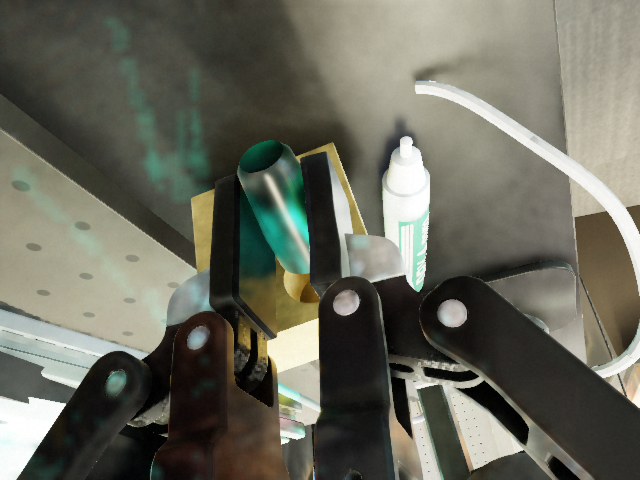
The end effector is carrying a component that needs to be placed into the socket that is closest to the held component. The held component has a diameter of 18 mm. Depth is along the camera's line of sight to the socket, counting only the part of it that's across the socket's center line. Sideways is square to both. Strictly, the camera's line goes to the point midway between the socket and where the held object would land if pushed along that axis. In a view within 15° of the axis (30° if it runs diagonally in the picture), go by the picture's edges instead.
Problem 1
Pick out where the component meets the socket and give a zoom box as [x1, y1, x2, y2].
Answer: [210, 180, 430, 400]
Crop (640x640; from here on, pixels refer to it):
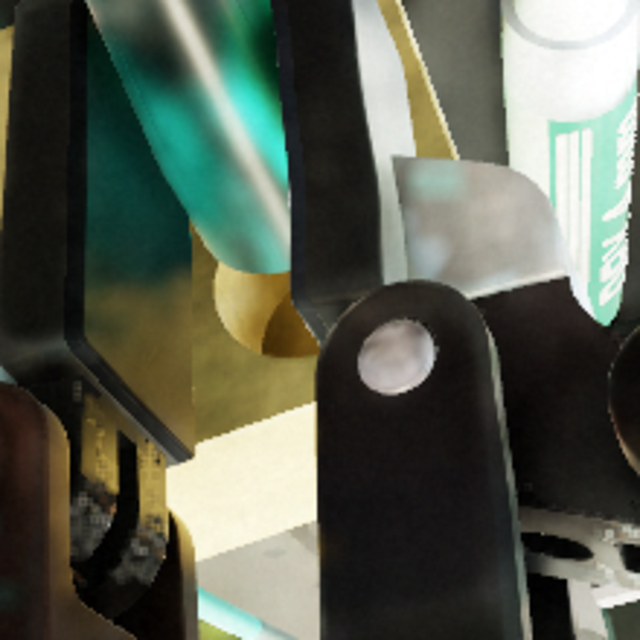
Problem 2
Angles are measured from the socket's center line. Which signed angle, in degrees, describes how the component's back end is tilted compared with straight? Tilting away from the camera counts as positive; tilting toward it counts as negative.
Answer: +7°
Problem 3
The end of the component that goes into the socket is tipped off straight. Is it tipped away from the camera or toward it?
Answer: toward
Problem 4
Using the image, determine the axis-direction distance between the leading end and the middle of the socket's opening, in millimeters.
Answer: 10.0
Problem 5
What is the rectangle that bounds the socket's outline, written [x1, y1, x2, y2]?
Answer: [214, 191, 397, 358]
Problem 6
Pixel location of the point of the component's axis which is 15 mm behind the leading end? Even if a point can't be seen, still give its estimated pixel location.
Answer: (228, 94)
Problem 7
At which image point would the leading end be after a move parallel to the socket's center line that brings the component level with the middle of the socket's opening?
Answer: (315, 250)
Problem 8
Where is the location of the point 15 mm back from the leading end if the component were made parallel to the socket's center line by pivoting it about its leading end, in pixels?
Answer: (233, 108)
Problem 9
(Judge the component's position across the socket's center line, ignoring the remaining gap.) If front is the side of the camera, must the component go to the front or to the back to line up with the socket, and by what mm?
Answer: To the front, 1.6 mm.
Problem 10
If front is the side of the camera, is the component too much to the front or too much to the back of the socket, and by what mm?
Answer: Too much to the back, 1.6 mm.
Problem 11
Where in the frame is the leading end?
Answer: (285, 199)
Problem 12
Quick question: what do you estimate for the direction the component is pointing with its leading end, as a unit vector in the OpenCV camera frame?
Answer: [0.33, 0.63, 0.70]
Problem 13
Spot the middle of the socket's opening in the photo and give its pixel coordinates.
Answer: (305, 272)
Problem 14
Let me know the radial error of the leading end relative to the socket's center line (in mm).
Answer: 2.6
